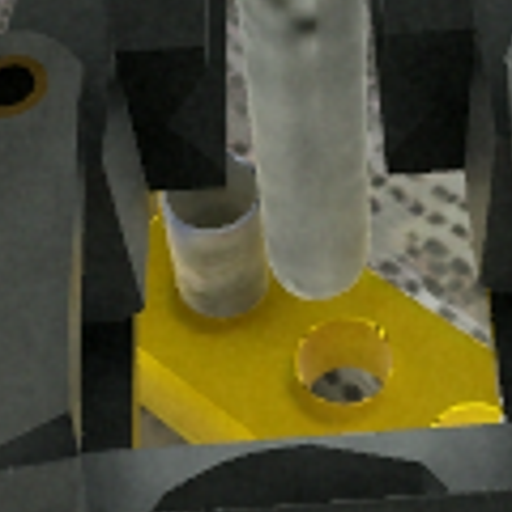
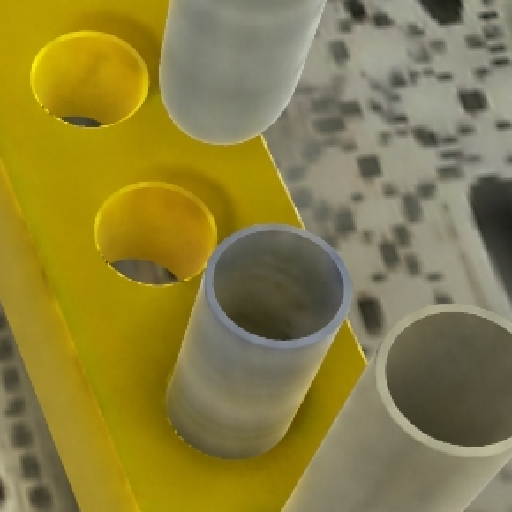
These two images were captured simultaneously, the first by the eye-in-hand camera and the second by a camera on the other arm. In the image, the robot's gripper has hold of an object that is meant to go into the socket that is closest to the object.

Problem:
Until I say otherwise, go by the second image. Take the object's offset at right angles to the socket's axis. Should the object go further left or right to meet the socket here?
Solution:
left

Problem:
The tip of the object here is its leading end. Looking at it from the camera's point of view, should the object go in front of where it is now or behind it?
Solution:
behind

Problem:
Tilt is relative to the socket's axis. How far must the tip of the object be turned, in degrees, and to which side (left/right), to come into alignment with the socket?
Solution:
2 degrees, left

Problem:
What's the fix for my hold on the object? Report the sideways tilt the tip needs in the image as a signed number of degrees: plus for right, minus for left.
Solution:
-2°

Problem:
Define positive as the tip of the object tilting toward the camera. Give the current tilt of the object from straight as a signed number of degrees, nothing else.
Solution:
-7
